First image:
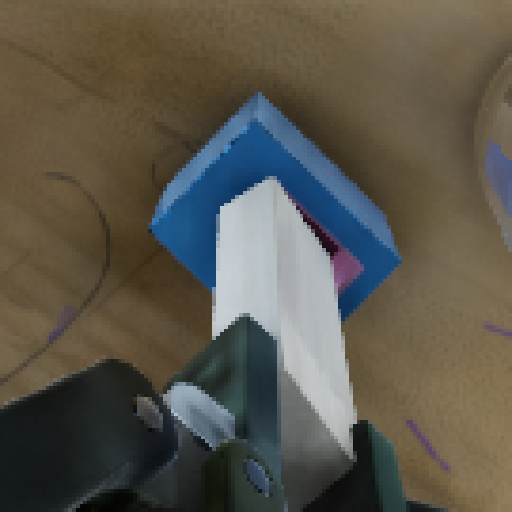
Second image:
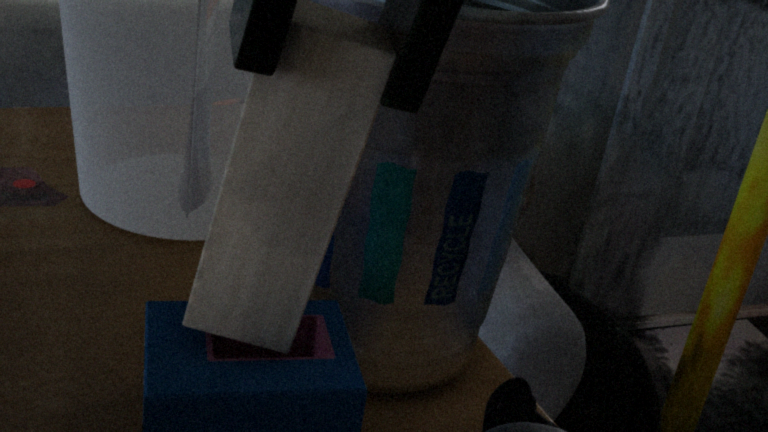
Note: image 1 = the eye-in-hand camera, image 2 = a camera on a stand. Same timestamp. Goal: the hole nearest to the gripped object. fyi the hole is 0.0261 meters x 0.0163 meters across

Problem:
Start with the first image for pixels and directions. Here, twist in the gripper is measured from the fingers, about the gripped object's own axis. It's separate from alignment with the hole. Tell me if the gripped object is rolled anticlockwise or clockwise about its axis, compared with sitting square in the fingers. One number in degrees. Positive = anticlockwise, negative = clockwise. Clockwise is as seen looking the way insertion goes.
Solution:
-12
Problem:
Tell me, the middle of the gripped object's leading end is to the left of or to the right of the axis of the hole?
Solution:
left
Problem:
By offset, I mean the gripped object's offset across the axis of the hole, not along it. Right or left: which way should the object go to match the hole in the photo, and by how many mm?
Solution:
Right, 4 mm
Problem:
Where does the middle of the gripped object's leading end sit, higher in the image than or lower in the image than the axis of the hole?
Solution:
higher
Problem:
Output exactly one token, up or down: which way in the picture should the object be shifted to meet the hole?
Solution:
down
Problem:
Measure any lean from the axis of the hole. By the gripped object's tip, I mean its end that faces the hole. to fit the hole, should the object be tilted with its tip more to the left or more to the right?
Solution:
right
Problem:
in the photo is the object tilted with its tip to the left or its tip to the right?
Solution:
left
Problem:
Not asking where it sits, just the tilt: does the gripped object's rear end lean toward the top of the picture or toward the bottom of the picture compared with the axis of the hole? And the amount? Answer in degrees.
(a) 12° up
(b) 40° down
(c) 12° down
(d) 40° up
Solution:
c
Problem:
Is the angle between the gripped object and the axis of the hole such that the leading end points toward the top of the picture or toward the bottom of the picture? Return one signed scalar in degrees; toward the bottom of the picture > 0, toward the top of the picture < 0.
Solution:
-12
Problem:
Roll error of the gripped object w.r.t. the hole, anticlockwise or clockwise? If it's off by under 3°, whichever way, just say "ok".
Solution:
clockwise
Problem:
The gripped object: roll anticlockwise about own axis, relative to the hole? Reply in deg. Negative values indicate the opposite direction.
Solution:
-13
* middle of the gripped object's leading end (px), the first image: x=275, y=233
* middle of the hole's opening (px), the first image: x=293, y=251
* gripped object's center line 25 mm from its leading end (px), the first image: x=278, y=289
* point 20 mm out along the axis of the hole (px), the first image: x=295, y=277
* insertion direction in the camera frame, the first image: [0.05, -0.01, 1.00]
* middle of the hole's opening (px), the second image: x=268, y=336
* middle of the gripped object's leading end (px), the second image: x=240, y=320
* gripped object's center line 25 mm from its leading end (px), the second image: x=268, y=234
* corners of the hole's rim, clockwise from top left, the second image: x=209, y=317, x=317, y=316, x=329, y=356, x=213, y=358
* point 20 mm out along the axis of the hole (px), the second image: x=276, y=262
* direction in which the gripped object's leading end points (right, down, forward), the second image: [-0.32, 0.81, 0.50]
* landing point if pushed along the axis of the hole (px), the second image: x=239, y=335
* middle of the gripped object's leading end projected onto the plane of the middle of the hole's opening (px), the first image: x=275, y=228
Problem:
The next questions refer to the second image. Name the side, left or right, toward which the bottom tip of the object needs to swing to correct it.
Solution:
right
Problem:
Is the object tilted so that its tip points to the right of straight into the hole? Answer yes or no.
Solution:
no
